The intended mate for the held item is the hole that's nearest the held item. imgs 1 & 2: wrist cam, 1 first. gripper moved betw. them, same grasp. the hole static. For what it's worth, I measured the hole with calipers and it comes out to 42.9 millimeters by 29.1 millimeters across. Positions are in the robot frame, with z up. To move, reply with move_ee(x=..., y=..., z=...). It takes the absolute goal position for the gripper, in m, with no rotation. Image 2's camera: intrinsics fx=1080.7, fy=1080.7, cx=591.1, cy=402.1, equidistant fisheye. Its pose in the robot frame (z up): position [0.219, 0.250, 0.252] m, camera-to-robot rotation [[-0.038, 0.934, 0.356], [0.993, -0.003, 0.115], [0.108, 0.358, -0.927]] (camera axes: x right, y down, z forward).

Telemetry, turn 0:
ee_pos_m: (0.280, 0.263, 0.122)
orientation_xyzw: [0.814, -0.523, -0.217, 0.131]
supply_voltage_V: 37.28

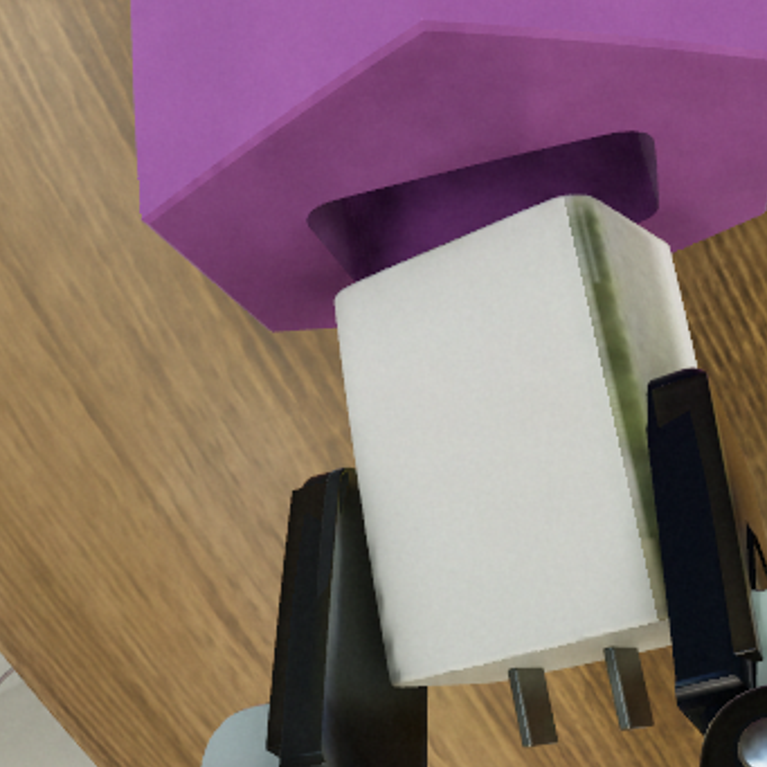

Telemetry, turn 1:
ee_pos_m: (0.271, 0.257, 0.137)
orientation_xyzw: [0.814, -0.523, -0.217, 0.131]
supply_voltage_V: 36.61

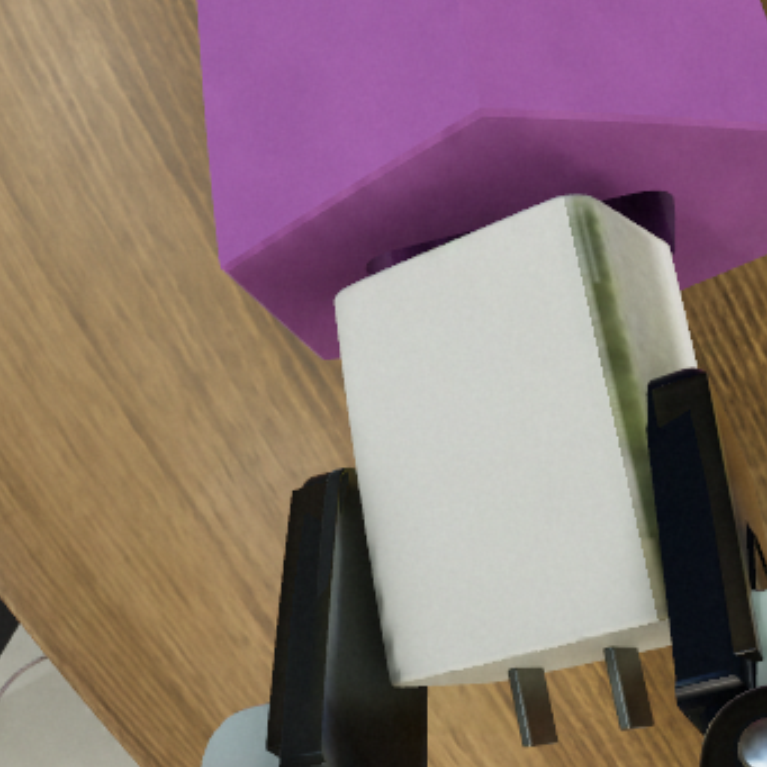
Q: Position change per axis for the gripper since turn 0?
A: (-0.009, -0.006, 0.015)
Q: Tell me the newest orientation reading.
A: [0.814, -0.523, -0.217, 0.131]
